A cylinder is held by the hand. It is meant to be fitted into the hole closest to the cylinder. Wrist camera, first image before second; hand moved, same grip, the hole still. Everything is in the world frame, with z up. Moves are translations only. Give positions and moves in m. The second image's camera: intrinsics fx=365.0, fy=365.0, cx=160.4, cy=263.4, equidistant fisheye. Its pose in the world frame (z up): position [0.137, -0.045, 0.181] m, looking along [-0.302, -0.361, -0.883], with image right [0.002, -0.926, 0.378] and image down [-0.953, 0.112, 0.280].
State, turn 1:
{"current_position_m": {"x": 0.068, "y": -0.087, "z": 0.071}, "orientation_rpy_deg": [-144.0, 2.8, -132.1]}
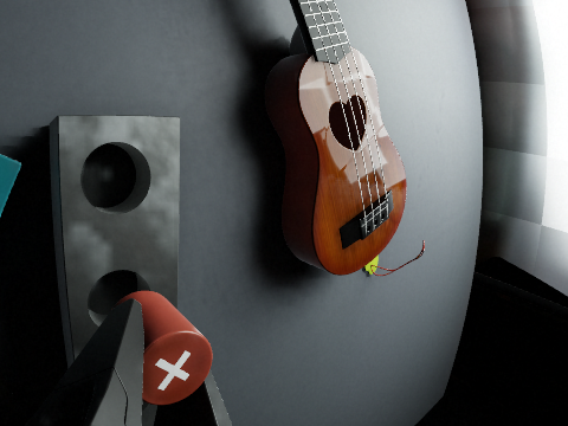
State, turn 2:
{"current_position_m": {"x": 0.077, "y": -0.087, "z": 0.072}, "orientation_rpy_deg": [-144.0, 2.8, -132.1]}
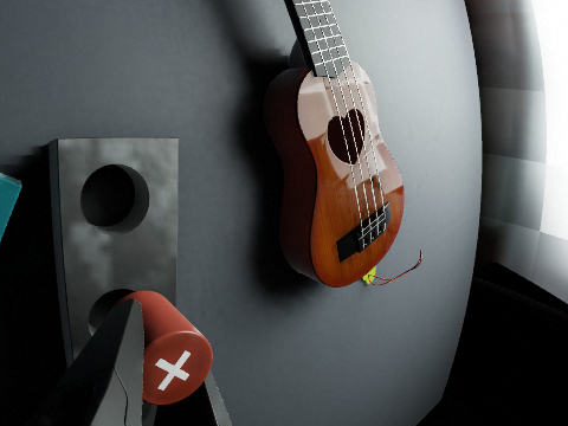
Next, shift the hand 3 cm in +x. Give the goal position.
{"x": 0.107, "y": -0.087, "z": 0.072}

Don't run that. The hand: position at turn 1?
{"x": 0.068, "y": -0.087, "z": 0.071}

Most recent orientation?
[-144.0, 2.8, -132.1]
